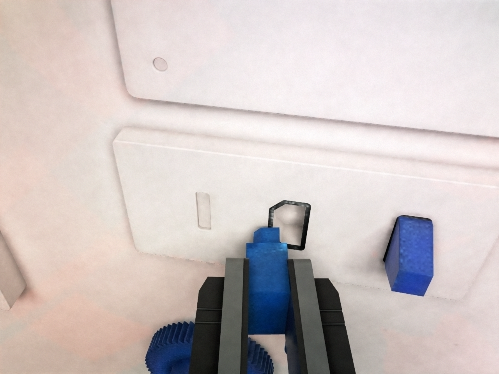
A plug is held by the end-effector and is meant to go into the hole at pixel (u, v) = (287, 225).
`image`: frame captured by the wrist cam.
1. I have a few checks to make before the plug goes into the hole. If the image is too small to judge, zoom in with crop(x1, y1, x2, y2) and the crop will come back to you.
crop(170, 160, 360, 350)
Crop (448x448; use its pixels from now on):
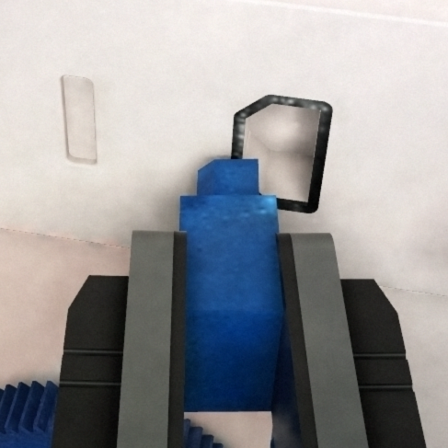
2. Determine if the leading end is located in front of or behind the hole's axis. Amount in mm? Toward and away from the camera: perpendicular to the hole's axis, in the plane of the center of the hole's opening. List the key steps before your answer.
Leading end at [225, 200], hole at [278, 155]
Gap along the axis ≈ 2.6 mm
Pushed straight in, it lands at [228, 187]
Its miss has a component of 41.0 px away from the viewer
Scale that way ≈ 5.01 px/mm
Offset = 41.0 / 5.01 = 8.2 mm
Final answer: Behind, 8.2 mm
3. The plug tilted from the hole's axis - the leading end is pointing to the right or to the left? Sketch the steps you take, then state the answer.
Leading end at [225, 200]
20 mm back along its center line: [229, 320]
If it were straight, that would be at [201, 318]
The difference has a component of 27.5 px to the right
At about 8.01 px/mm, that's 27.5 / 8.01 = 3.4 mm
Its back end leans asin(3.4 / 20) = 10° that way, so its leading end points to the left
Final answer: Left
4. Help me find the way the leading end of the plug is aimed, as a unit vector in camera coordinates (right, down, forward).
[0.00, -0.65, 0.76]
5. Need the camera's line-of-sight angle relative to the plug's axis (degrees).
48°
